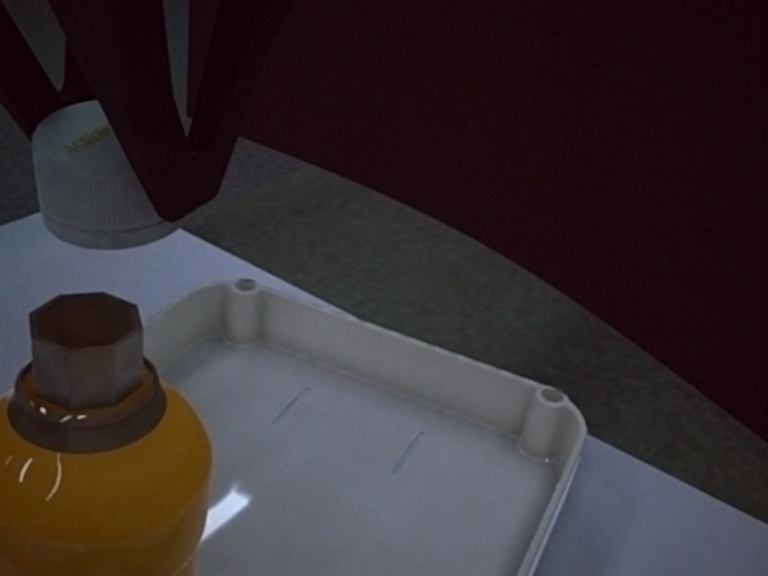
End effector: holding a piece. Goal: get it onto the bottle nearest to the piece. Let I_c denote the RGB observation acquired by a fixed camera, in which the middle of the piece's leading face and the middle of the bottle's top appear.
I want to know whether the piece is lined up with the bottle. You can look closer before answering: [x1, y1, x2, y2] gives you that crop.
[0, 30, 400, 430]
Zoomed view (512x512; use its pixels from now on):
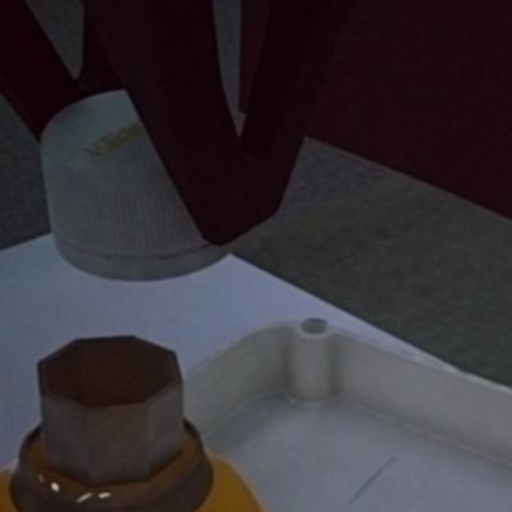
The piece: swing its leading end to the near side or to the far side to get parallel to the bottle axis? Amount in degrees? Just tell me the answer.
4 degrees to the near side
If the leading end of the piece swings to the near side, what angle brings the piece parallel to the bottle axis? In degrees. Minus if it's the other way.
4
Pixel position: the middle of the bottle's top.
[110, 371]
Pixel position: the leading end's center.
[151, 230]
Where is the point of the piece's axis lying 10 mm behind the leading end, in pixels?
[145, 177]
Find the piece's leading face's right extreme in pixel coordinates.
[246, 223]
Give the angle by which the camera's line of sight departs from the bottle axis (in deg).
57
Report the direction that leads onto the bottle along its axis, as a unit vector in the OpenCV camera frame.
[-0.13, 0.85, 0.51]
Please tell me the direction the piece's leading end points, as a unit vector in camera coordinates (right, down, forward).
[-0.06, 0.80, 0.59]
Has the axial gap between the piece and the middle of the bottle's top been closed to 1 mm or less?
no
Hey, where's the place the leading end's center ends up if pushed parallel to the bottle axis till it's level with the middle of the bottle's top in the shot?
[153, 371]
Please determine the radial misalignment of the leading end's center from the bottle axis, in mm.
7.4
